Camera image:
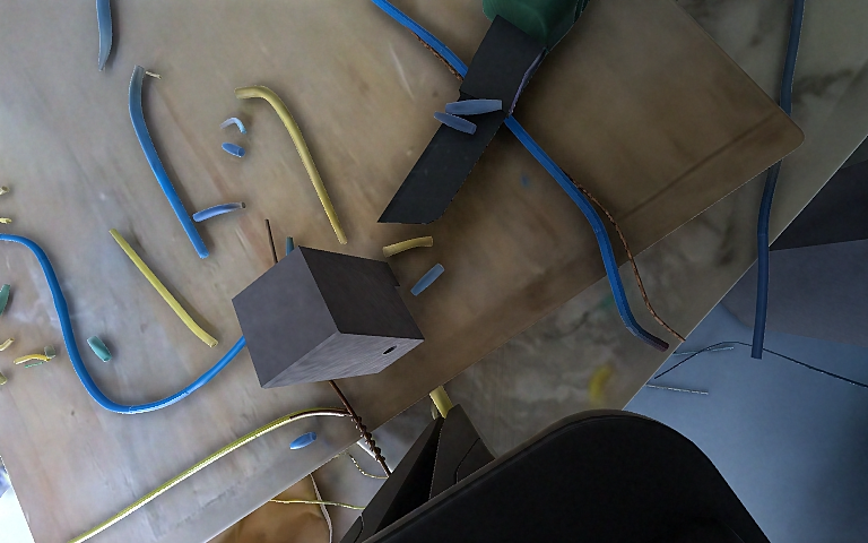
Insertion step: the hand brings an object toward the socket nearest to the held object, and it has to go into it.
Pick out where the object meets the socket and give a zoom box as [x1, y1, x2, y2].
[360, 310, 480, 430]
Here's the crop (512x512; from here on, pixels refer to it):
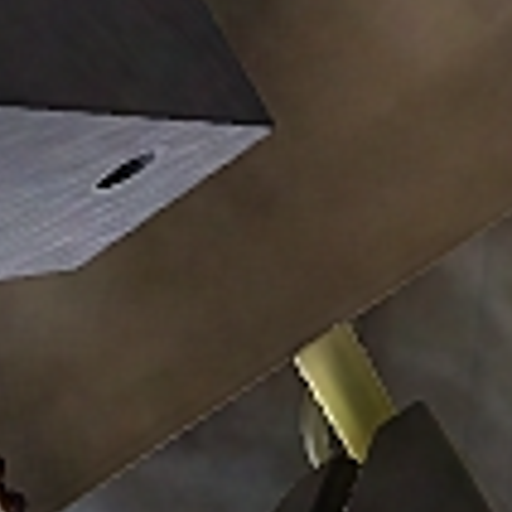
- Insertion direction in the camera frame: [-0.51, -0.78, 0.37]
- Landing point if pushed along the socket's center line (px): (206, 135)
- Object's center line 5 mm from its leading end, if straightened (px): (356, 403)

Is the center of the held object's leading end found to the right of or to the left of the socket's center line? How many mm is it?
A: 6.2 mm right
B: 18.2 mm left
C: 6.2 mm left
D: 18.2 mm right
A

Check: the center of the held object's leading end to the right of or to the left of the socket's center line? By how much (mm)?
Right, 6.2 mm

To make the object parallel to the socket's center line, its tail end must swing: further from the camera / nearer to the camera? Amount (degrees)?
Further, 1°
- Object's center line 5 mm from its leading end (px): (356, 403)
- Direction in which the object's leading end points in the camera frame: [-0.51, -0.77, 0.38]
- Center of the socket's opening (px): (128, 169)

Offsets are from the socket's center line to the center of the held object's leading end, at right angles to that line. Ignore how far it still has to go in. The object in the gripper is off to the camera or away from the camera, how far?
Away from the camera, 3.0 mm.

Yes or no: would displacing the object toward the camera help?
Yes
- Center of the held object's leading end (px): (320, 338)
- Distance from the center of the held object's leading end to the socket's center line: 6.9 mm
